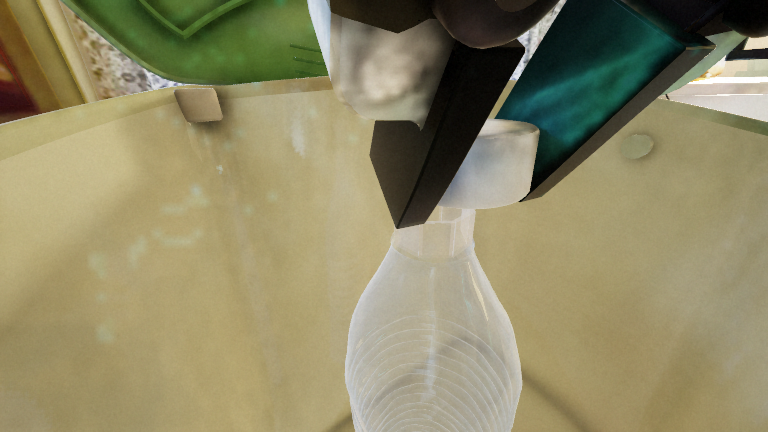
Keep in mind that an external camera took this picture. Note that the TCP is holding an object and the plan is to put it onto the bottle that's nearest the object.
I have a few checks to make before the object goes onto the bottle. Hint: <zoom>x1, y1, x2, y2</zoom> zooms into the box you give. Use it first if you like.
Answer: <zoom>290, 40, 590, 340</zoom>
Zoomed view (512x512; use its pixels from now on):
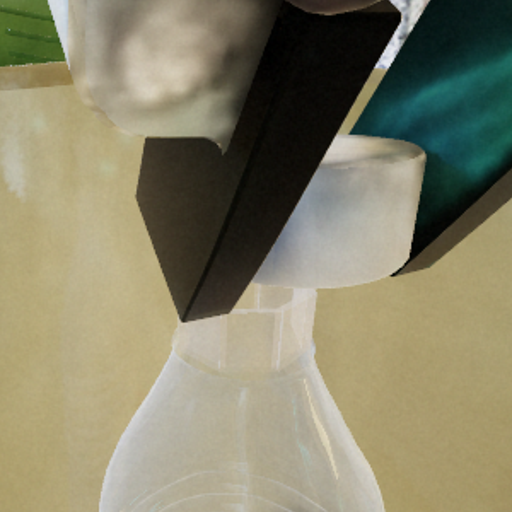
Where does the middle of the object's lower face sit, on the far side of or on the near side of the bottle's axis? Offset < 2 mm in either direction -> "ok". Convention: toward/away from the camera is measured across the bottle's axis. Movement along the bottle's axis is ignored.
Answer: Near side
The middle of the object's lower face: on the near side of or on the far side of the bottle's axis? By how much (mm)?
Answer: 7.2 mm to the near side
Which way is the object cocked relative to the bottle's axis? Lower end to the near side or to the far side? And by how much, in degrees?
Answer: 0°
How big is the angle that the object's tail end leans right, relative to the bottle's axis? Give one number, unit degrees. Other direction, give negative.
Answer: -1
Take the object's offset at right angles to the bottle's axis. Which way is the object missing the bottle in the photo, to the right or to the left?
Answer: It's missing it to the right.
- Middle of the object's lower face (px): (293, 250)
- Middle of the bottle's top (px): (243, 282)
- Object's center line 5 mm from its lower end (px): (296, 215)
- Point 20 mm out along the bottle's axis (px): (249, 156)
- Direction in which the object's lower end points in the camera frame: [0.05, 0.90, 0.43]
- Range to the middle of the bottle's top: 7.7 cm
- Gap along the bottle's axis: 8.4 mm
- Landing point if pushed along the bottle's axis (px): (288, 304)
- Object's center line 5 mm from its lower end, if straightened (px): (297, 215)
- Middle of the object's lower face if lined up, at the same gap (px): (245, 233)
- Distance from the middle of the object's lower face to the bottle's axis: 10.1 mm
